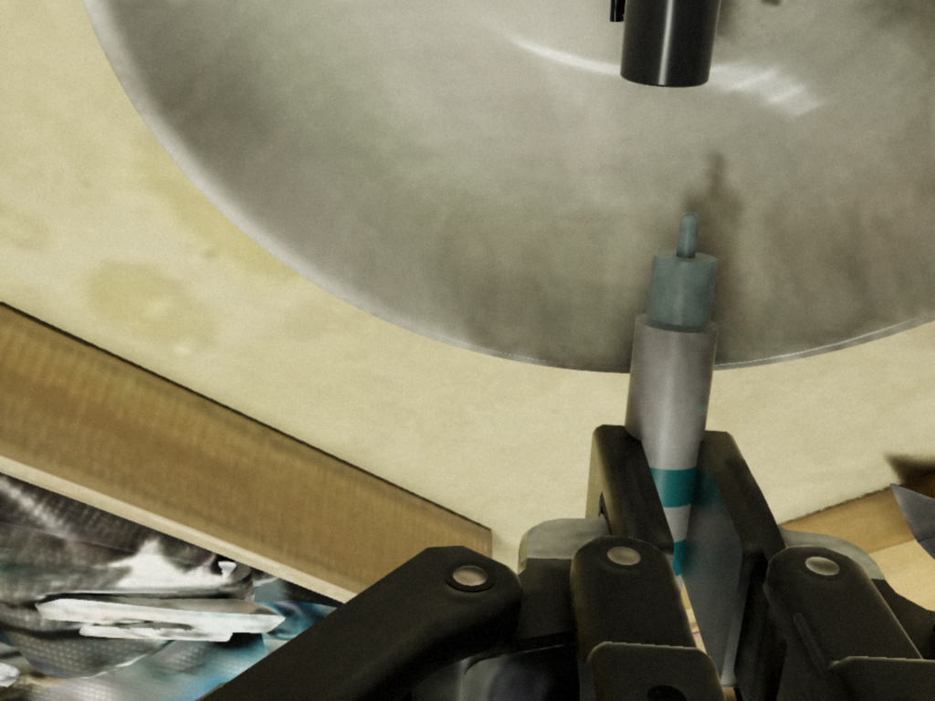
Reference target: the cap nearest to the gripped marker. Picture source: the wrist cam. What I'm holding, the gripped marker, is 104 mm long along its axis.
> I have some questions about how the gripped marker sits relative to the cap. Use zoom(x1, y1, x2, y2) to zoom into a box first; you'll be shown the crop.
zoom(480, 30, 930, 480)
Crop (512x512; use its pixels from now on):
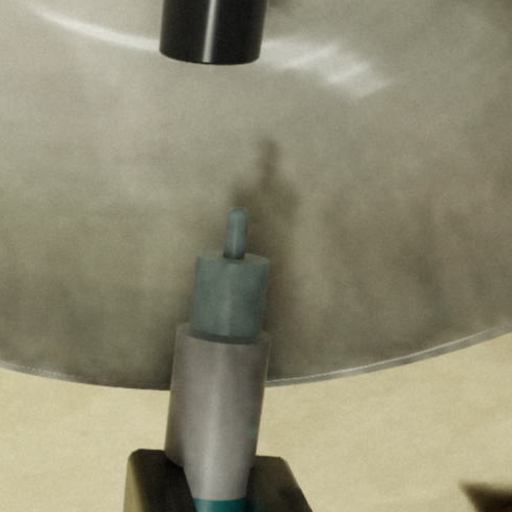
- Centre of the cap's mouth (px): (208, 55)
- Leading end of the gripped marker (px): (239, 206)
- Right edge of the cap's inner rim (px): (253, 58)
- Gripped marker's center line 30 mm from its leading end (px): (213, 428)
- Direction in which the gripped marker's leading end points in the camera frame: [0.06, -0.96, -0.27]
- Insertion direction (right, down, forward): [0.03, -0.90, -0.43]
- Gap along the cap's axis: 18.5 mm
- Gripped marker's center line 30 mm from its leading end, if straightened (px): (212, 413)
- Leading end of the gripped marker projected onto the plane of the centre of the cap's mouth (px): (258, 60)
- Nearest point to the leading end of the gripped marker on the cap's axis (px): (192, 200)
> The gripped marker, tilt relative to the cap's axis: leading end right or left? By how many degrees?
0°
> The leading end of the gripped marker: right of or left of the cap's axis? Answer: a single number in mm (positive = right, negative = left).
6.0
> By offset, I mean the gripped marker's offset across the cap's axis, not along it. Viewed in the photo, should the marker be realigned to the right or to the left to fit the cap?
Left
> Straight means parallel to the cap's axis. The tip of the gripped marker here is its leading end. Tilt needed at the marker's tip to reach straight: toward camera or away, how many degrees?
Toward, 10°
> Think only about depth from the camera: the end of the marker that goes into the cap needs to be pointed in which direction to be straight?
Toward the camera
